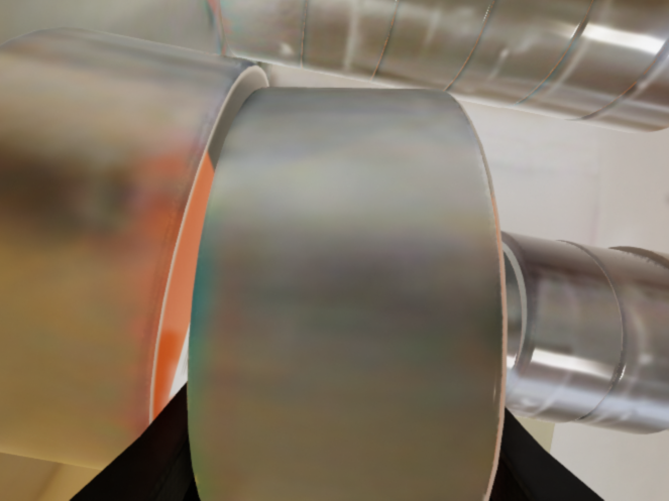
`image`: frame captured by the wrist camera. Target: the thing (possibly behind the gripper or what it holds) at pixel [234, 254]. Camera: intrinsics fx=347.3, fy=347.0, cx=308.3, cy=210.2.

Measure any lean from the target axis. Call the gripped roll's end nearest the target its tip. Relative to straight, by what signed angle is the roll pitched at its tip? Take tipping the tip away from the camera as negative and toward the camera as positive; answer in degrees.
-8°
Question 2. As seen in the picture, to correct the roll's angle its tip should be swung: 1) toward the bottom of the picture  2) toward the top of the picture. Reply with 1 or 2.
2
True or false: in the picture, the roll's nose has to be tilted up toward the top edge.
True
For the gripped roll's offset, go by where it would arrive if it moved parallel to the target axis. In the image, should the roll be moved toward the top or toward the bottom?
Top
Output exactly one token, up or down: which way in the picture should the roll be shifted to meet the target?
up
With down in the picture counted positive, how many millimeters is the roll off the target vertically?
6.7 mm
